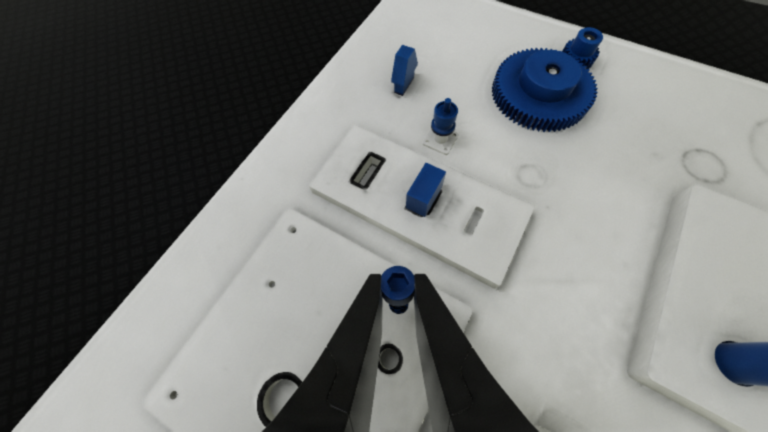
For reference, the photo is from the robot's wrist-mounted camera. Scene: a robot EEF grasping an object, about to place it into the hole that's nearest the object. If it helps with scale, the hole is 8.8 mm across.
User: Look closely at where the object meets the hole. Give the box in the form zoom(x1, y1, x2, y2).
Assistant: zoom(280, 240, 450, 410)
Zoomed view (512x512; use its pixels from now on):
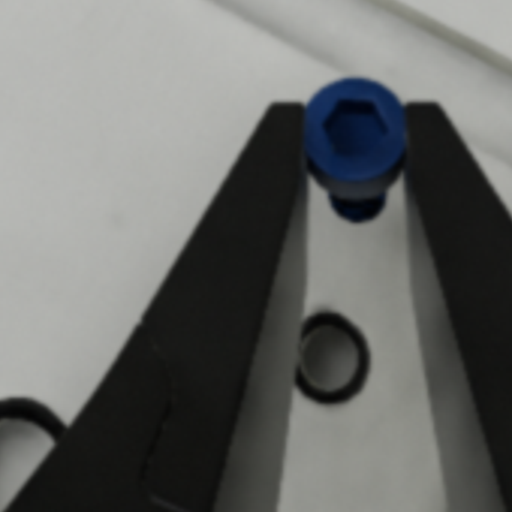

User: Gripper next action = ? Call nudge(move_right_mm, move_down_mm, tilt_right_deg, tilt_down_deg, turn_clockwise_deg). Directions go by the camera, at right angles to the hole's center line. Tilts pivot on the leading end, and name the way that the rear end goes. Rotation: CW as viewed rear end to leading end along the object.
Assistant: nudge(-4.7, 21.0, 1, 8, 0)

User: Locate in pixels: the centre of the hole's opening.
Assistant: [328, 357]

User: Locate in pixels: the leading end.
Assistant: [357, 195]

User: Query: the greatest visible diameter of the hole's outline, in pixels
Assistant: 64

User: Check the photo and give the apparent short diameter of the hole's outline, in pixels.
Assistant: 58

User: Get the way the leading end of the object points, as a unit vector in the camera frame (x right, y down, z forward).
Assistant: [0.05, 0.52, 0.85]

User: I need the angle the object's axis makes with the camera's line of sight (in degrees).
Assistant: 16

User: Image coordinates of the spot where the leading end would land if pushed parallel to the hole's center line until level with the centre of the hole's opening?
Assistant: [357, 212]

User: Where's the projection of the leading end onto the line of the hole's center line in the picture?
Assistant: [324, 360]
